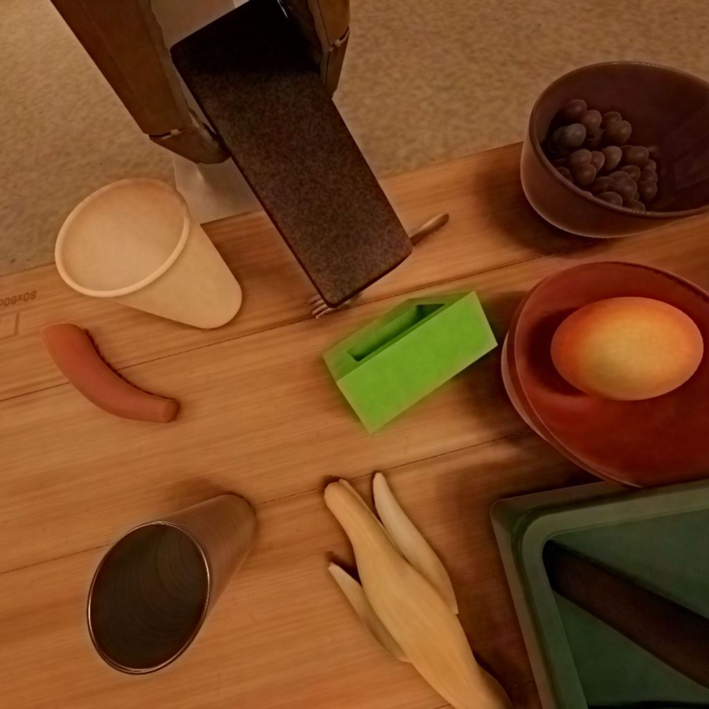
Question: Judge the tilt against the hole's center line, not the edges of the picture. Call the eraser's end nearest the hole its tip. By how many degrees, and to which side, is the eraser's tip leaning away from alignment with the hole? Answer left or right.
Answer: 2 degrees, right

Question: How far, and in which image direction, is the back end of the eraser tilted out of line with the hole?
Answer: 2° to the left

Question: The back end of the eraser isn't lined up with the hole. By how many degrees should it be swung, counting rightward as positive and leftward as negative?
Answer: +2°

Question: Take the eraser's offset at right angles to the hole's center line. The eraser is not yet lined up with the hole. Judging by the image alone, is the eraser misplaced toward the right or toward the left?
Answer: Toward the right

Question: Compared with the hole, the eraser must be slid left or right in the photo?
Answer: Left

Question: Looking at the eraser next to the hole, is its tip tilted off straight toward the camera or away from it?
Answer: Its tip is tilted off toward the camera.

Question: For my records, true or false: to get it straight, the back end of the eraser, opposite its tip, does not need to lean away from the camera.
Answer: True
